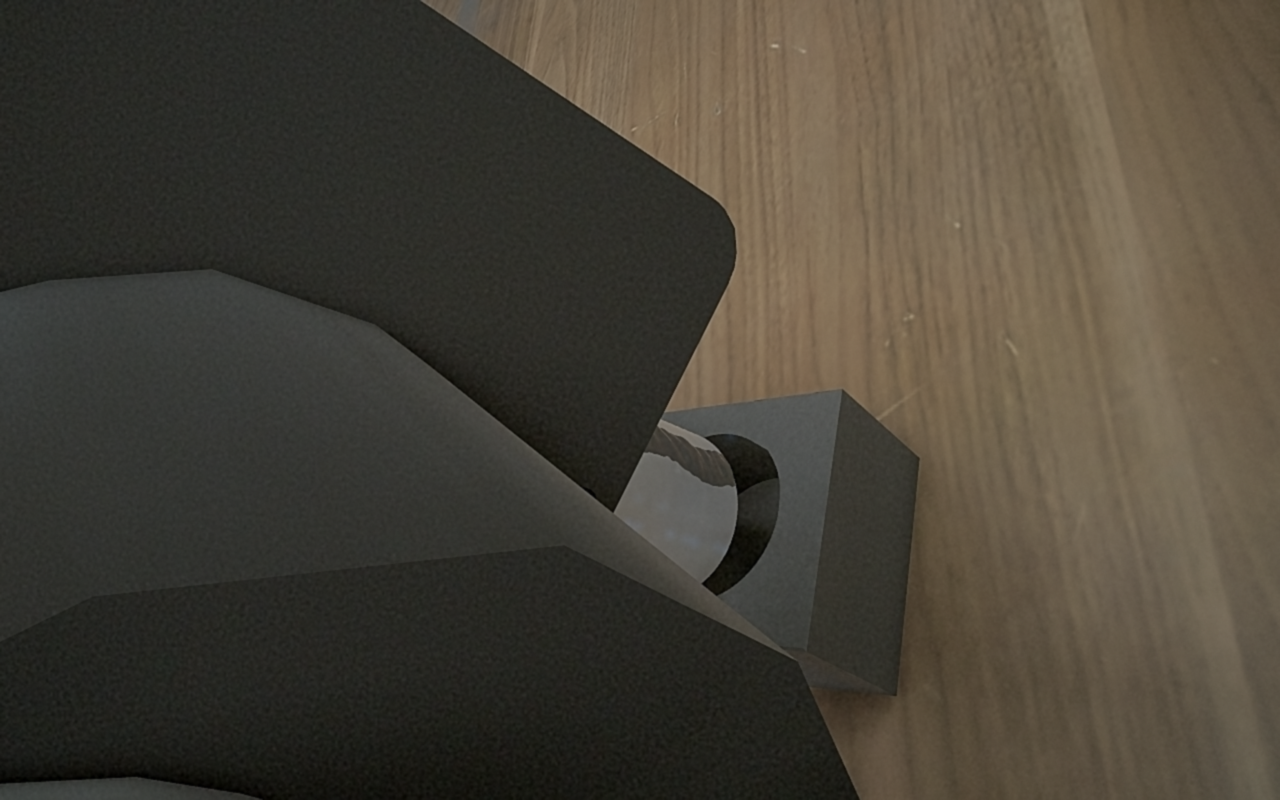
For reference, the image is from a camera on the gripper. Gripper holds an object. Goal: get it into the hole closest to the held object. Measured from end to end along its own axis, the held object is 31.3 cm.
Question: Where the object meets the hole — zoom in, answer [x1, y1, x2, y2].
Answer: [500, 390, 820, 710]
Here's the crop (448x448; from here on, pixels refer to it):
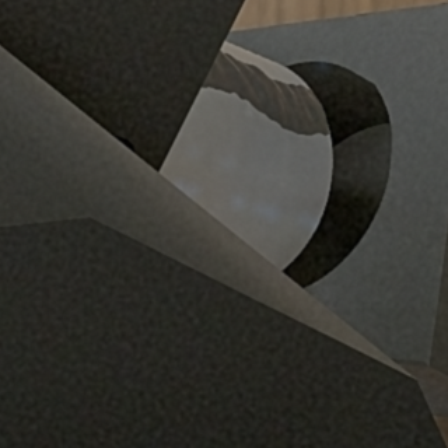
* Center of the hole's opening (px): (283, 175)
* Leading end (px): (233, 175)
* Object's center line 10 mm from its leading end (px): (201, 165)
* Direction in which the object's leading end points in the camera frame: [0.62, 0.27, 0.74]
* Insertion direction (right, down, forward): [0.63, 0.43, 0.65]
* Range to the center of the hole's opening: 25.1 cm
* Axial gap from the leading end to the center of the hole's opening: 4.7 mm
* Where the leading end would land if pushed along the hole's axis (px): (248, 183)
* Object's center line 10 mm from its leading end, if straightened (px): (201, 156)
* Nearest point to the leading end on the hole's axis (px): (268, 167)

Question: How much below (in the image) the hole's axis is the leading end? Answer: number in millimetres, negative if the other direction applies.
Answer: 4.7

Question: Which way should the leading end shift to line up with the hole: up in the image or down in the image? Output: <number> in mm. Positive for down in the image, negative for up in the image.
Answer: -4.7

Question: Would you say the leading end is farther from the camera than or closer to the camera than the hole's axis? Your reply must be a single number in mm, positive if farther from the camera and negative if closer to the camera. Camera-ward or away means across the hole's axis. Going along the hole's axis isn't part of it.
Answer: 6.8

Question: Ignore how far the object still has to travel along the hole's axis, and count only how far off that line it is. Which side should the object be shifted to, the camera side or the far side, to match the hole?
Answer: The camera side, 6.8 mm.

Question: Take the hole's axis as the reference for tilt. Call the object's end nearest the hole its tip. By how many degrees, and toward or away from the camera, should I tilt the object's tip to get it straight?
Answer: 6.6 degrees, toward the camera.

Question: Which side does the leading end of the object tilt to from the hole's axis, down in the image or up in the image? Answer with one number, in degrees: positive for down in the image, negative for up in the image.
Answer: -7.9

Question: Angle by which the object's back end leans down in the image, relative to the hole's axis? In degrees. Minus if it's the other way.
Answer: 7.9
